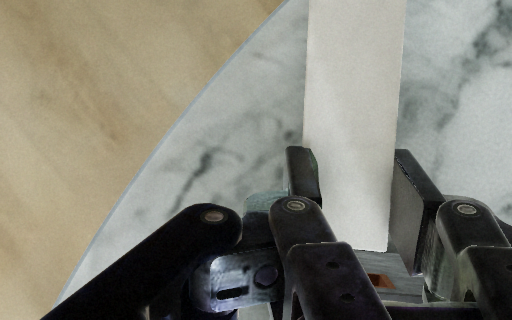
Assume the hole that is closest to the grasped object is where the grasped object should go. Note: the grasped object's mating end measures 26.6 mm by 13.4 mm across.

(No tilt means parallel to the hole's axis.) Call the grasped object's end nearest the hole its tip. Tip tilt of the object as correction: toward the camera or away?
As correction, the tip should be tilted 6° toward the camera.
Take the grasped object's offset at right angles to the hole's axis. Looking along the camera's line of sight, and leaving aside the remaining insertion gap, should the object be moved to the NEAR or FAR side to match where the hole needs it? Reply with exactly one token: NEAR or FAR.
FAR
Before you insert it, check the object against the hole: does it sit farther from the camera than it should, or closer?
Closer
